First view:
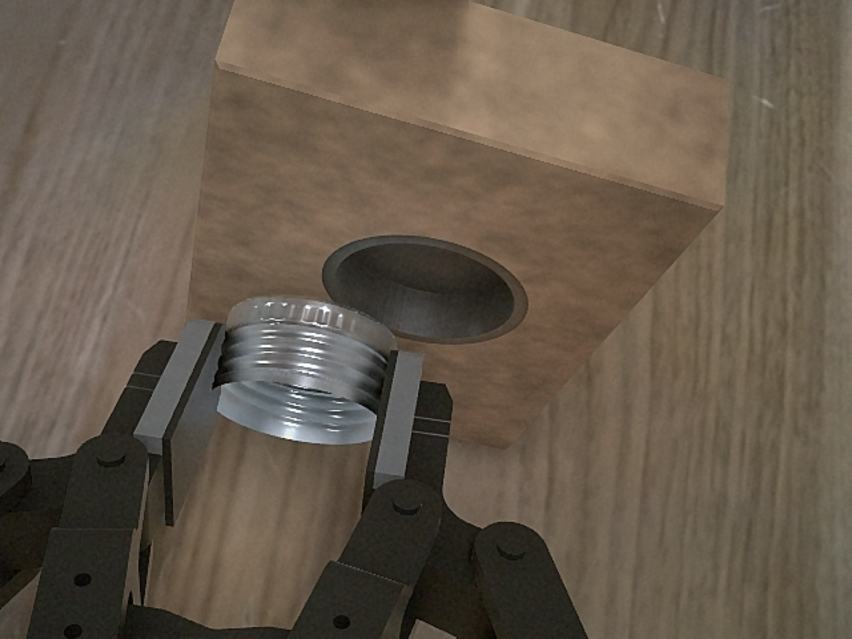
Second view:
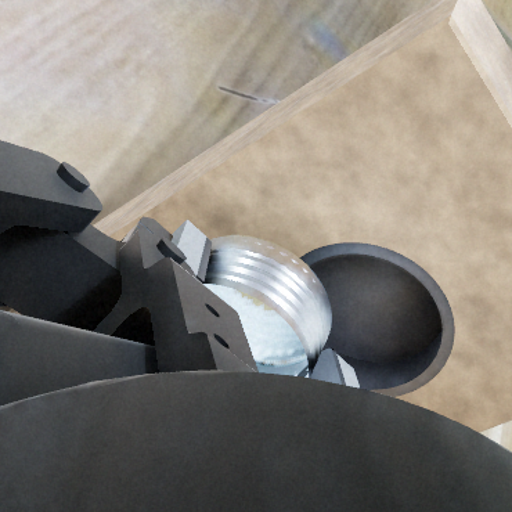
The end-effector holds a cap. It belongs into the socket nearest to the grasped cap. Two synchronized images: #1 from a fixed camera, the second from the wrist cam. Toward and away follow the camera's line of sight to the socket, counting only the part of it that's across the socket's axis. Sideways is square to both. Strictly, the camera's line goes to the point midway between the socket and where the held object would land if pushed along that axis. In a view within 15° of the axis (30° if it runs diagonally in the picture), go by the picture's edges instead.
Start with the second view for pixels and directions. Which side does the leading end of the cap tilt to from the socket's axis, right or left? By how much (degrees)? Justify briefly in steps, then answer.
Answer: Leading end at (255, 301)
10 mm back along its center line: (239, 329)
If it were straight, that would be at (241, 327)
The difference has a component of 0.6 px left
At about 4.79 px/mm, that's 0.6 / 4.79 = 0.1 mm
Its rear end leans asin(0.1 / 10) = 1° that way, so its leading end points right
So: 1° right
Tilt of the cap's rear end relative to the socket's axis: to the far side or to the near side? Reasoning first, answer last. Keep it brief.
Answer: If it were straight, the cap would be seen about 37° from end-on
It's seen about 42° from end-on
Its rear end leans 42 - 37 = 5° to the far side, so its leading end points to the near side
So: far side
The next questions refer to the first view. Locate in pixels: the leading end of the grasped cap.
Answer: (313, 330)
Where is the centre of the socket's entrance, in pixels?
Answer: (424, 293)
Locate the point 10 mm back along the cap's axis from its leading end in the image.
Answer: (304, 375)
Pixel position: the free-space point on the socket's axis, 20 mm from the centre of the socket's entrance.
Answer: (407, 382)
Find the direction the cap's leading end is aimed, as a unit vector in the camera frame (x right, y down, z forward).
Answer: [0.14, -0.90, 0.40]
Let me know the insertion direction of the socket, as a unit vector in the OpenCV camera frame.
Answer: [0.16, -0.86, 0.48]
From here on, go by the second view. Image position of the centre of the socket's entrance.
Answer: (361, 325)
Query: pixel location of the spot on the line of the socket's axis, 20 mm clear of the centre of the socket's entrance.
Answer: (342, 378)
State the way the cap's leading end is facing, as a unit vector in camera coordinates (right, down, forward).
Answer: [0.26, -0.63, 0.73]
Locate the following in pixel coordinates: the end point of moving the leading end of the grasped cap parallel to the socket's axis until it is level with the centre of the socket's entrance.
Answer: (264, 284)
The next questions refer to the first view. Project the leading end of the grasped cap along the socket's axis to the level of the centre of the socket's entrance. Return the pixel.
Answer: (320, 299)
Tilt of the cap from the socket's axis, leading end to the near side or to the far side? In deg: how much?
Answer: 5° to the near side
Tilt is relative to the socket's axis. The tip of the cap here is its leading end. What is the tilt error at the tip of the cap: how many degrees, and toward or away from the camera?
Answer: 5° toward the camera
